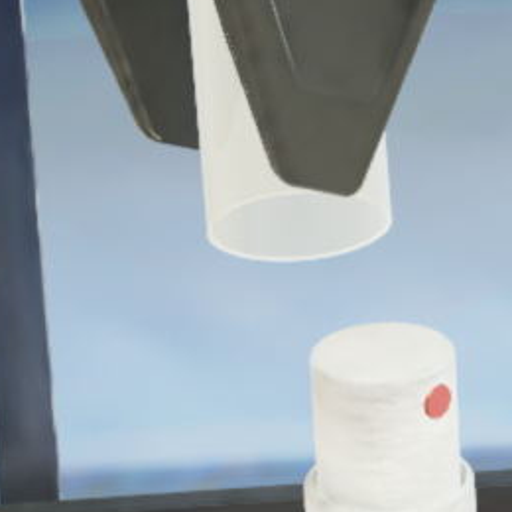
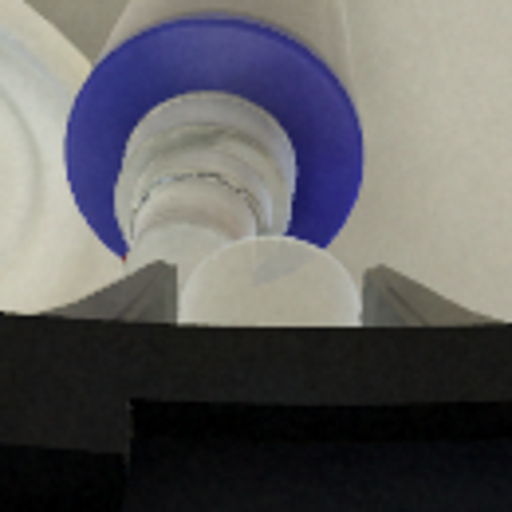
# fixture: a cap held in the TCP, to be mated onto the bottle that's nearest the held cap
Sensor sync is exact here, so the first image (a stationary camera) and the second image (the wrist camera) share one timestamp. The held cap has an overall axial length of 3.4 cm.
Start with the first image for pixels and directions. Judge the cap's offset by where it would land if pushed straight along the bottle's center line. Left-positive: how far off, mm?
9 mm

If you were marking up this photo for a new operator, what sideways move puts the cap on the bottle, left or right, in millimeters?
Right, 9 mm

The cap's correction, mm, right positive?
9 mm

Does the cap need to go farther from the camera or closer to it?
Closer to the camera, by 7 mm.
